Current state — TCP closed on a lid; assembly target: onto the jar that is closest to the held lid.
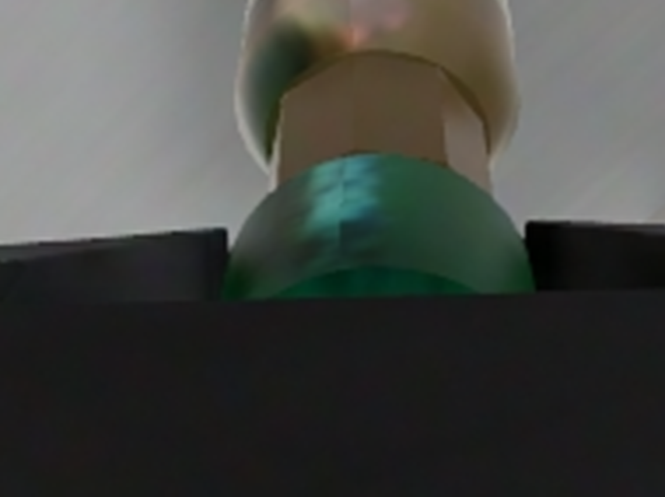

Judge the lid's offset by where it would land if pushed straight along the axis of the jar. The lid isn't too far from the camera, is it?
No, it isn't.
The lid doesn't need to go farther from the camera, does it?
Yes, it does.
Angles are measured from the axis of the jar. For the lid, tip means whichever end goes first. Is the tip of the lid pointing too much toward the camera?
No
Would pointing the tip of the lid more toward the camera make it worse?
No
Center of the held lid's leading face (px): (379, 290)
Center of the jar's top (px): (378, 243)
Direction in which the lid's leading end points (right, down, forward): [-0.04, -0.29, 0.95]
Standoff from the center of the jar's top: 11.5 mm
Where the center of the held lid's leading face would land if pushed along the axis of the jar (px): (378, 218)
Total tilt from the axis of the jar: 10°
